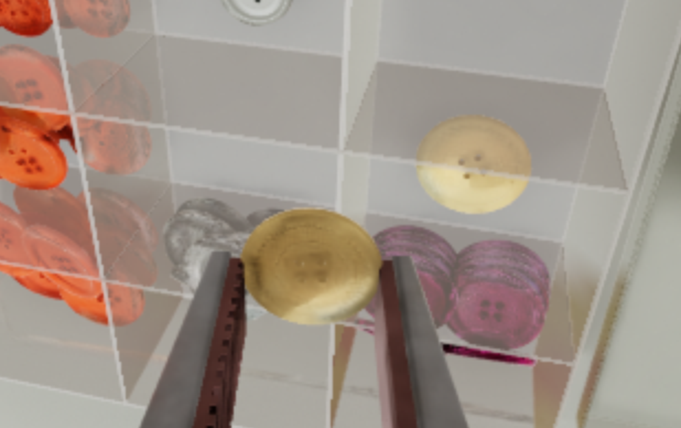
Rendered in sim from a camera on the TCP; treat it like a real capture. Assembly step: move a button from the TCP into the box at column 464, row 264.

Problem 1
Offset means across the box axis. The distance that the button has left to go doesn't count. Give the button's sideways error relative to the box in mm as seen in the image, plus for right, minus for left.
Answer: -32 mm
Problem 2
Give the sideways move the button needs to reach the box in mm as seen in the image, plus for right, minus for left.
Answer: +32 mm
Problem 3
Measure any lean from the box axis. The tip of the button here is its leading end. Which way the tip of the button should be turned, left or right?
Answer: It should be turned to the right.
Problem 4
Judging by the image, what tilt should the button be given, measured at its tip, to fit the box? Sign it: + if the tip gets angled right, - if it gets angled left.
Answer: 9°
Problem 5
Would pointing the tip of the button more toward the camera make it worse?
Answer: No
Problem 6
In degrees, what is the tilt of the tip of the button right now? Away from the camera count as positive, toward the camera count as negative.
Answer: +4°
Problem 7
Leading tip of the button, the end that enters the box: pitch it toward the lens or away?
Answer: Toward the lens
